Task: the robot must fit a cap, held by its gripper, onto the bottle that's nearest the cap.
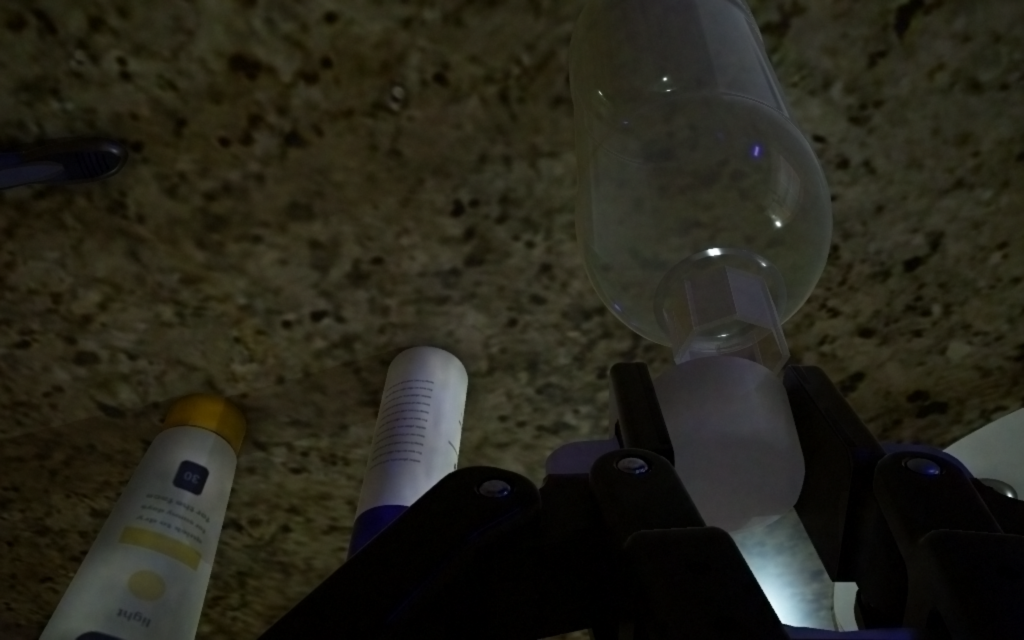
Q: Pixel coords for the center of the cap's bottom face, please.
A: (711, 411)
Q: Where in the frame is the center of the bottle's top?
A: (732, 358)
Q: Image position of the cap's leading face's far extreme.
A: (723, 461)
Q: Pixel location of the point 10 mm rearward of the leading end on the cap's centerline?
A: (719, 450)
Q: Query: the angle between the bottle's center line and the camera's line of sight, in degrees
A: 43°
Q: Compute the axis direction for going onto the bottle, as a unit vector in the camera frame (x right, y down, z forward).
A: [0.03, -0.63, 0.77]
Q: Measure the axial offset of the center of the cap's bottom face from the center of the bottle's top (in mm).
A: 15.0 mm
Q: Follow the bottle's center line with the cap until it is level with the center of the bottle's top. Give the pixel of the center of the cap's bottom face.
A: (701, 357)
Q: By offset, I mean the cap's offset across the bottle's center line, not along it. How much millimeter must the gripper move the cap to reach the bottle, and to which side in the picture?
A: 5.9 mm to the right
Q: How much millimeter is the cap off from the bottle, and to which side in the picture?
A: 5.9 mm to the left
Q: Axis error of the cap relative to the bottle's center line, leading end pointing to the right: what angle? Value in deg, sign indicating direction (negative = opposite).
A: 0
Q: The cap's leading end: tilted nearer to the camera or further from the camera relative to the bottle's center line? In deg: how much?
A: further, 1°
